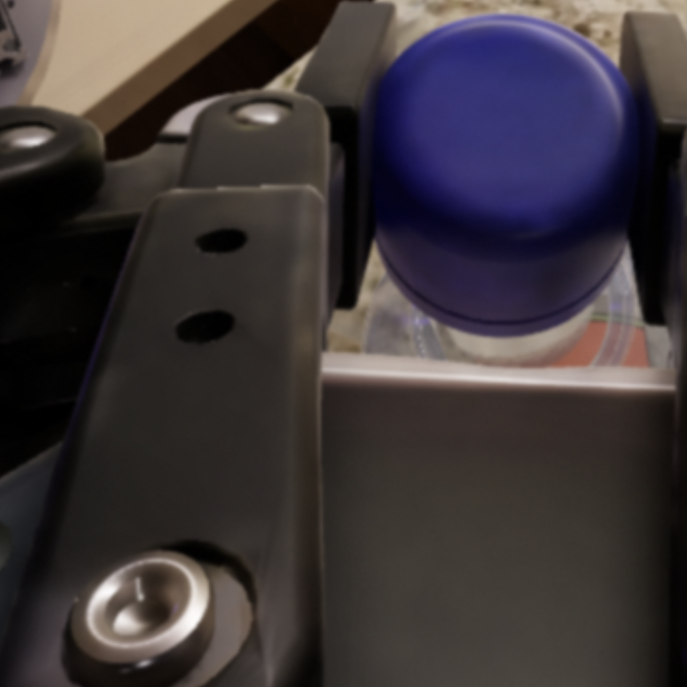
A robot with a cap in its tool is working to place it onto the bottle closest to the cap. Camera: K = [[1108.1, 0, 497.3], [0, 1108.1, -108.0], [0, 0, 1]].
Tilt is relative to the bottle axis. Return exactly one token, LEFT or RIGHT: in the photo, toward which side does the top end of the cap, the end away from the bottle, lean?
RIGHT

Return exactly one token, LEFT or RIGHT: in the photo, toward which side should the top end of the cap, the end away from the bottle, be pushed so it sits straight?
LEFT

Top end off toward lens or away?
toward

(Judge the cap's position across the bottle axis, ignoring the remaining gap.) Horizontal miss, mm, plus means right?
1.2 mm

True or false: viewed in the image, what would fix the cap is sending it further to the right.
False

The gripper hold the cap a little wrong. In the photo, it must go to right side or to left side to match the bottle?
Left side

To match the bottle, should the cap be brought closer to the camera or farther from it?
Farther
